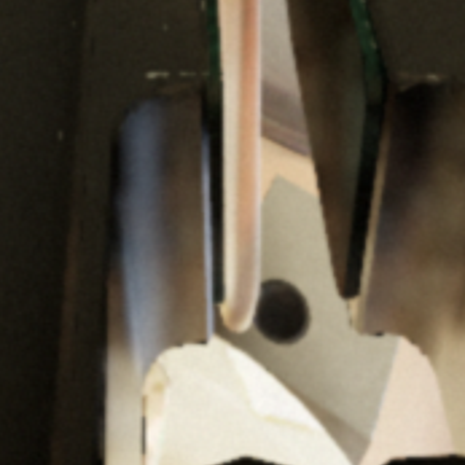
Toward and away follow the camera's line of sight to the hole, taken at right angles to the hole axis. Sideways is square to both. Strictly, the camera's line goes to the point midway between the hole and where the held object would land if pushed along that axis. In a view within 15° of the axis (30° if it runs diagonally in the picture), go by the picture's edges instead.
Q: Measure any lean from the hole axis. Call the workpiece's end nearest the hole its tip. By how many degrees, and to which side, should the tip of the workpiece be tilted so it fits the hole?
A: 11.0° to the left
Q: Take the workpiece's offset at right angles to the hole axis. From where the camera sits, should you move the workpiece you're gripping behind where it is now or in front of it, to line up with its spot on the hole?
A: Behind
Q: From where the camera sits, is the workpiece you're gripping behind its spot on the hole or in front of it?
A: In front
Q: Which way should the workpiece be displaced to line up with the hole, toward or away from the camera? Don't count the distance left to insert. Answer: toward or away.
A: away
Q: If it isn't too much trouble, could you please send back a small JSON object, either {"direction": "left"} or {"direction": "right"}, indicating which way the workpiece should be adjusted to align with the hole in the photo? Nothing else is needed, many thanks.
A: {"direction": "right"}
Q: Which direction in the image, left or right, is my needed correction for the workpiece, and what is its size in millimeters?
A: Right, 6.0 mm
